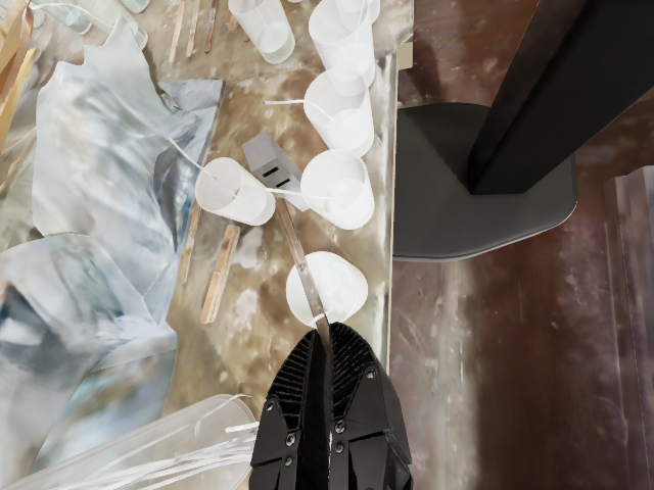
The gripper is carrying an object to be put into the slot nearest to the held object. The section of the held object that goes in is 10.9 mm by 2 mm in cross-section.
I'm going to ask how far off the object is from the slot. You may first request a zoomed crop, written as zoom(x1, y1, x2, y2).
zoom(230, 160, 340, 270)
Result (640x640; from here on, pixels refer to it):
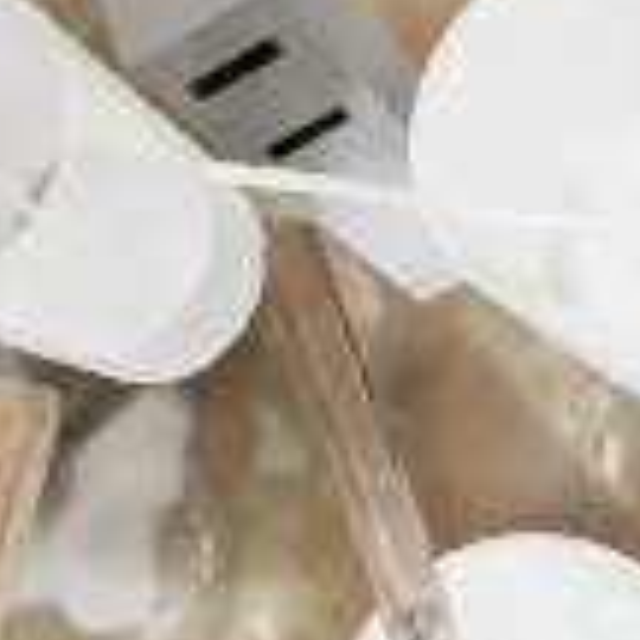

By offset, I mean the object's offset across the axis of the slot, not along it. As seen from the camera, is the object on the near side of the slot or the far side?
far

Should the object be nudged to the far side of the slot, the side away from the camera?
No

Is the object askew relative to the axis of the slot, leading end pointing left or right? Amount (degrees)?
1 deg right

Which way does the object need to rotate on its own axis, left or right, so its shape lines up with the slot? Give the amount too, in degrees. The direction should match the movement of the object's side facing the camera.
Can't tell exactly from this view: somewhere between 7 deg right and 36 deg right. I'd look again from closer, or from another side.
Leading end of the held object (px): (279, 222)
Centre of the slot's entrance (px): (236, 69)
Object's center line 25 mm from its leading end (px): (335, 384)
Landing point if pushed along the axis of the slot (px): (227, 82)
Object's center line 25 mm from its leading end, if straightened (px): (339, 384)
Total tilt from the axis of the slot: 1 deg
